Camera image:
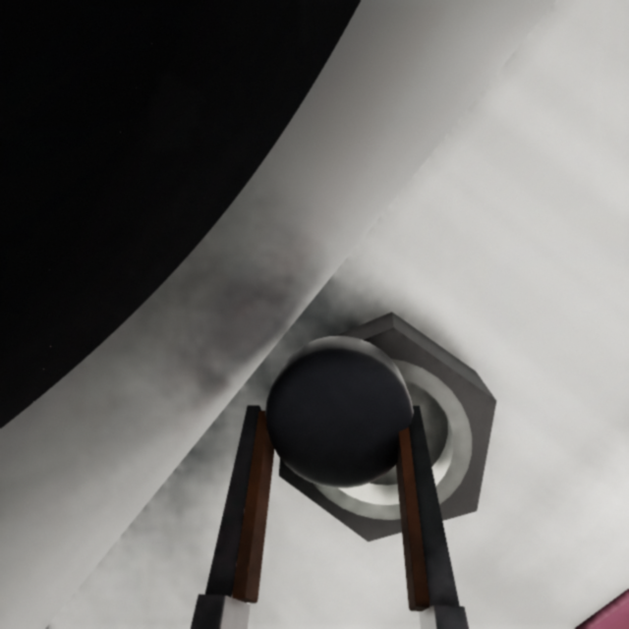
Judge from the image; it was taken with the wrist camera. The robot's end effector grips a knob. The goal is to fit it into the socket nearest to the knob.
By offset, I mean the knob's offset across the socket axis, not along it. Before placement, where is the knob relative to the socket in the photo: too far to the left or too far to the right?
It's too far to the left.
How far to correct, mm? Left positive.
-15.6 mm
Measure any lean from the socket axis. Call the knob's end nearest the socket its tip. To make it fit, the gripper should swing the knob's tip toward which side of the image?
Right
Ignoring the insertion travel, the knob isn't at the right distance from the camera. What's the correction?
Move it farther from the camera.
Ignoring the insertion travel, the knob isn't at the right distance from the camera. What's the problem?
It's too close to the camera.
